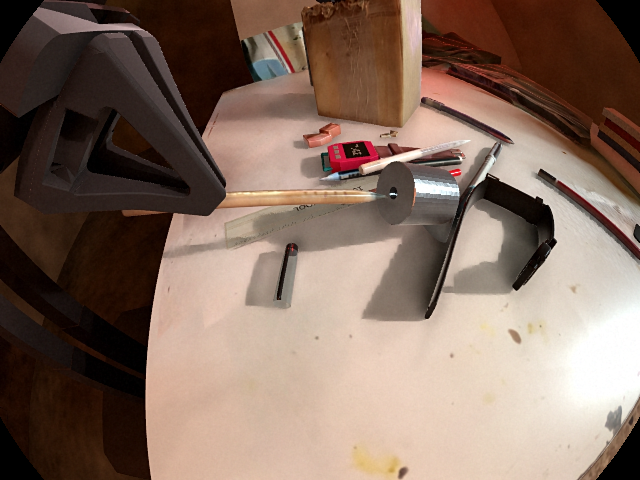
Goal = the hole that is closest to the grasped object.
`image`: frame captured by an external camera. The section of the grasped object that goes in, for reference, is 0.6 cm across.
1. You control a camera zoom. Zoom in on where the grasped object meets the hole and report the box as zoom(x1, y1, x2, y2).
zoom(330, 150, 430, 250)
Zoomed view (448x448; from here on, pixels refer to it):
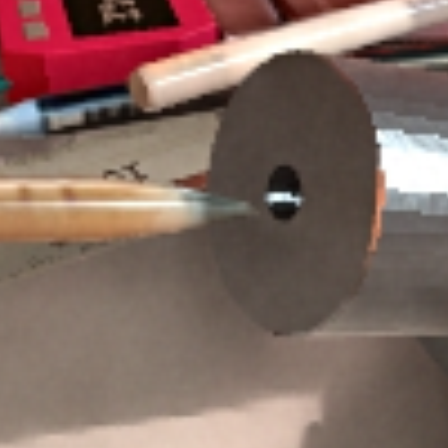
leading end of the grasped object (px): (256, 209)
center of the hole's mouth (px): (283, 192)
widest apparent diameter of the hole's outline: 58 px
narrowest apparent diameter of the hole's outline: 34 px
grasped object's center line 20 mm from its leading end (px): (115, 208)
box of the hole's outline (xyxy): [266, 164, 301, 221]
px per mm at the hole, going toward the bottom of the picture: 8.0
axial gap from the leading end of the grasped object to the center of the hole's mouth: 2.8 mm
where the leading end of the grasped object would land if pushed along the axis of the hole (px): (274, 210)
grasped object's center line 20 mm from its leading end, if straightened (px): (116, 204)
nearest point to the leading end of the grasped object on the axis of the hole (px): (265, 191)

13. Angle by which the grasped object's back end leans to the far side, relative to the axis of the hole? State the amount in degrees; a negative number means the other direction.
1

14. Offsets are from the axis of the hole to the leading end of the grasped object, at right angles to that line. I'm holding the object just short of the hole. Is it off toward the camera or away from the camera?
It's off away from the camera.

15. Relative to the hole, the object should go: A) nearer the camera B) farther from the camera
A
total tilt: 2 degrees
